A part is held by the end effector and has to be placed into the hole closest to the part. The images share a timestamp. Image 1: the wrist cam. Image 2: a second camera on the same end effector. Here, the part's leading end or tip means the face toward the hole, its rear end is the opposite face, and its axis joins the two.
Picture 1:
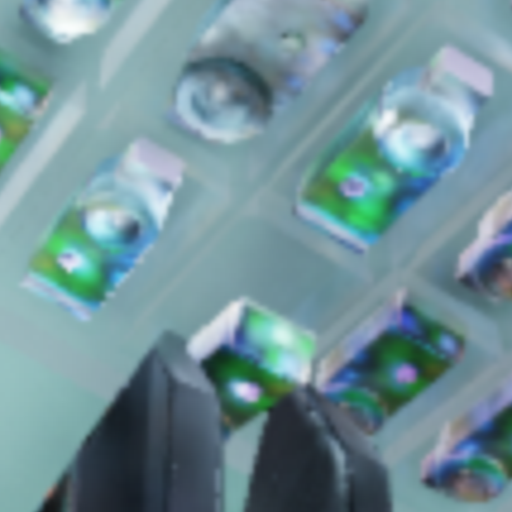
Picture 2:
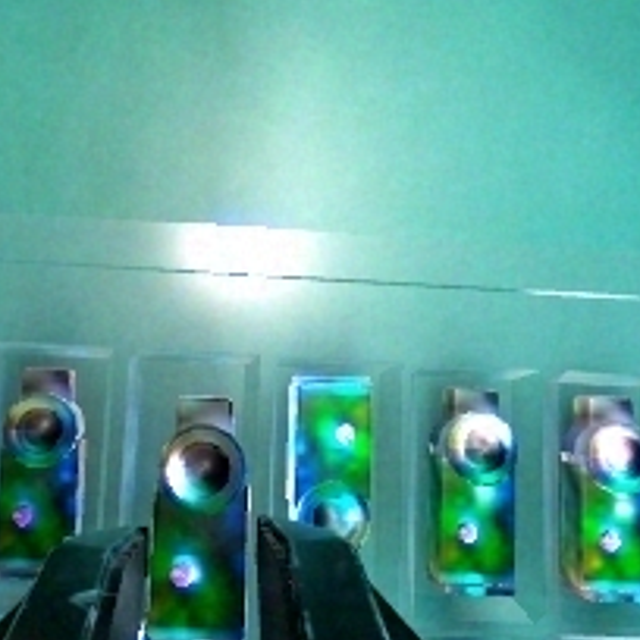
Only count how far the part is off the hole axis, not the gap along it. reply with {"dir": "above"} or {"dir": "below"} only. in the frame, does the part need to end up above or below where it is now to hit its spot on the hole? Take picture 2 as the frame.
{"dir": "above"}
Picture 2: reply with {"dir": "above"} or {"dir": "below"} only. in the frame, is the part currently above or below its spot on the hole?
{"dir": "below"}
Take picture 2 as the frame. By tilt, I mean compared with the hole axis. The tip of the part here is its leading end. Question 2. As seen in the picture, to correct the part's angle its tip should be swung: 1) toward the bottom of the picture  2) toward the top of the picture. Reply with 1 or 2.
2
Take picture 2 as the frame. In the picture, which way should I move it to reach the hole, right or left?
left
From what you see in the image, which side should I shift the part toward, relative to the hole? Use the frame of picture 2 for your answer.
The left
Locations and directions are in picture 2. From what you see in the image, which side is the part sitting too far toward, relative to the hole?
The right
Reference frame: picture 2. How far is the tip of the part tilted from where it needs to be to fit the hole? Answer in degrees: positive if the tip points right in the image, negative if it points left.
+3°
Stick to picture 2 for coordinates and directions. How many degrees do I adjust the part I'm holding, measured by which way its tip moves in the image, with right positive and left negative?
-3°
